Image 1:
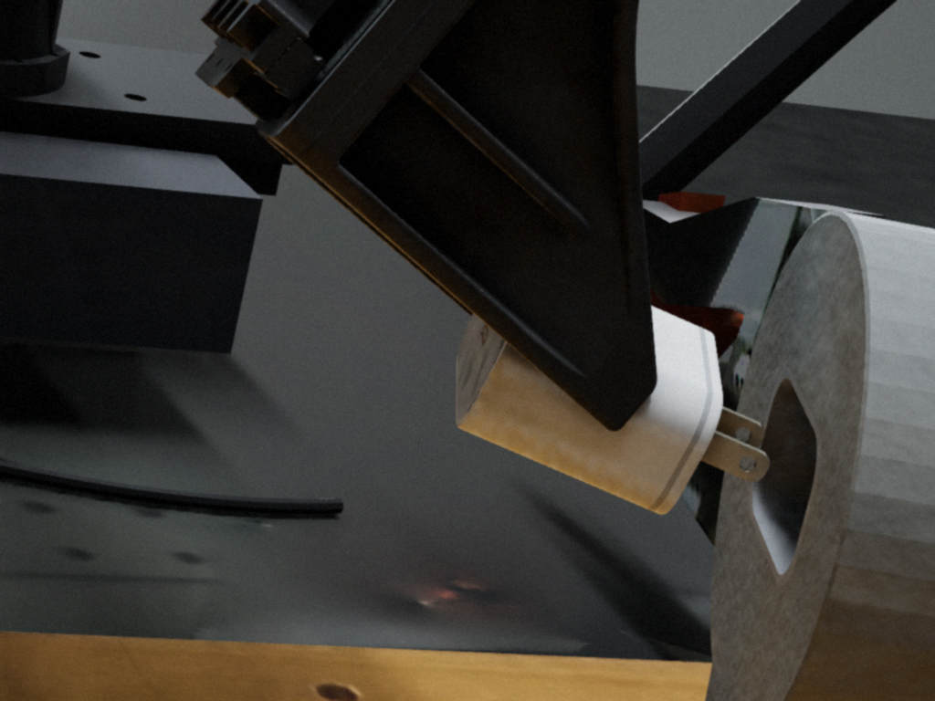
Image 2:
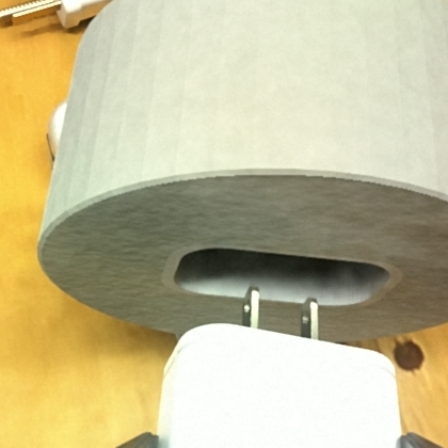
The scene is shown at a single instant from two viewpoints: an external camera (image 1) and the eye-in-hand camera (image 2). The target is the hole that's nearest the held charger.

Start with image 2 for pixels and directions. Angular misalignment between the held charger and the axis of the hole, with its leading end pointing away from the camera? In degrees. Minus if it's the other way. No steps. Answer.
+13
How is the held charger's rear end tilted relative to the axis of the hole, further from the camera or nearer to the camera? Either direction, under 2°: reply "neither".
nearer
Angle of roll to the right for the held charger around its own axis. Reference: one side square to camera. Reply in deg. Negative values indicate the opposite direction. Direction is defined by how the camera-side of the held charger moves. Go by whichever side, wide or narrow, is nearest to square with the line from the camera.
+19
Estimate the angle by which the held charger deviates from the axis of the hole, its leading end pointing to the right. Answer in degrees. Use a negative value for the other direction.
-1
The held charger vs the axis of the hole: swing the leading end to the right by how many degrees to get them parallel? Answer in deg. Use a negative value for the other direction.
+1
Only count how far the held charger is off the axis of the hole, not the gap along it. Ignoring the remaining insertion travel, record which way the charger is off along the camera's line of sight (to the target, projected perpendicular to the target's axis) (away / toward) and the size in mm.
Toward, 2.9 mm
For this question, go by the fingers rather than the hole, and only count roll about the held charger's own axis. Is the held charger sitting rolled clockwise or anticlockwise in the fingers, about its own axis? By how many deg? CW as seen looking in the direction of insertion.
19° clockwise
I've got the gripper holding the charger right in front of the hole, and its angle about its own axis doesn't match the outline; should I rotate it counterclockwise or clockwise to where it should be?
Rotate it 6° counterclockwise.
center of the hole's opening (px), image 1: (783, 474)
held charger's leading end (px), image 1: (763, 455)
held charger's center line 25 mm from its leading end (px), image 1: (645, 404)
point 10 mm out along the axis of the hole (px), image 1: (732, 465)
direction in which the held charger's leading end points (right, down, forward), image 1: [0.90, 0.39, 0.18]
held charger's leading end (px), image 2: (280, 295)
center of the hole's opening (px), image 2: (280, 279)
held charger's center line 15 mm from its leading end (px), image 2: (279, 364)
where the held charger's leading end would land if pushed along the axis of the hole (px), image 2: (280, 274)
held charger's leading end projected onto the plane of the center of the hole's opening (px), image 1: (786, 459)
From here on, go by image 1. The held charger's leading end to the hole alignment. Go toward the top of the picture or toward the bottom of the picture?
down
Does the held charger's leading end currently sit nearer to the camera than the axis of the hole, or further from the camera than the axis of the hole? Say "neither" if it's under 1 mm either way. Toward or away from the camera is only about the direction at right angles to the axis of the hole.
neither
